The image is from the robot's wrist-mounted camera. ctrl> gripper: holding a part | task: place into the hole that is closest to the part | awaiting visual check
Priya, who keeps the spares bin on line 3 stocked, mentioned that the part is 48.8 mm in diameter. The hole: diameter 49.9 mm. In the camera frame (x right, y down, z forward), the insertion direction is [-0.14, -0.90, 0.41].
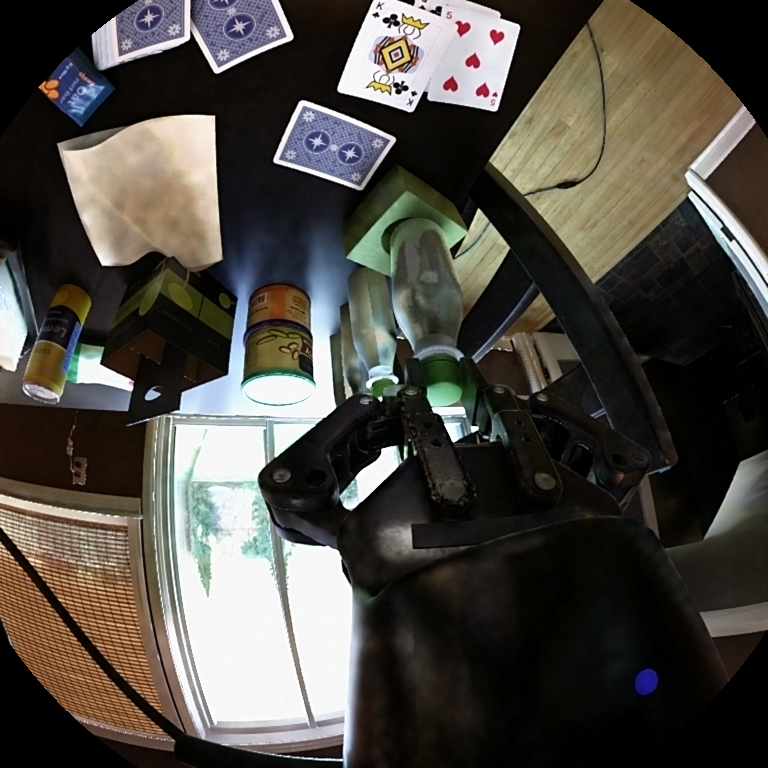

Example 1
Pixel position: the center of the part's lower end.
x=418, y=242
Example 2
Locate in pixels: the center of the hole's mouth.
x=408, y=238
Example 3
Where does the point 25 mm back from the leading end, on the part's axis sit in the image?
x=420, y=256
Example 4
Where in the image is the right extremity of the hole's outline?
x=434, y=231
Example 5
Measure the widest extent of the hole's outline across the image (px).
55
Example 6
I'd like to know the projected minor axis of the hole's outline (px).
41
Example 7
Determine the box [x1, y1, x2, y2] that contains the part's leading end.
[390, 218, 445, 264]
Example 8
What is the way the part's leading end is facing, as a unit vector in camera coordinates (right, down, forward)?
[0.00, -0.81, 0.59]
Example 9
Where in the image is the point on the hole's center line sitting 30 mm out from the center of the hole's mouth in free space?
x=415, y=260
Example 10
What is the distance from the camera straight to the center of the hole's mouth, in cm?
29.4 cm
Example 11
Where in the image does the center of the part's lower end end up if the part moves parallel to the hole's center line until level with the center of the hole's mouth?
x=416, y=237
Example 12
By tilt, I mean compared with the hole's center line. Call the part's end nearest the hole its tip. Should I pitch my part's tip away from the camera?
No.
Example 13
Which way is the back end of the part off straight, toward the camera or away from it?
Toward the camera, by 14°.
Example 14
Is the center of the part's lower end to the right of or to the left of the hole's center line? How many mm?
7.3 mm right
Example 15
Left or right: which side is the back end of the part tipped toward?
Left
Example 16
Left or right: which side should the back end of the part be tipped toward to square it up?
Right
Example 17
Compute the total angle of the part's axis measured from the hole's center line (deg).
14
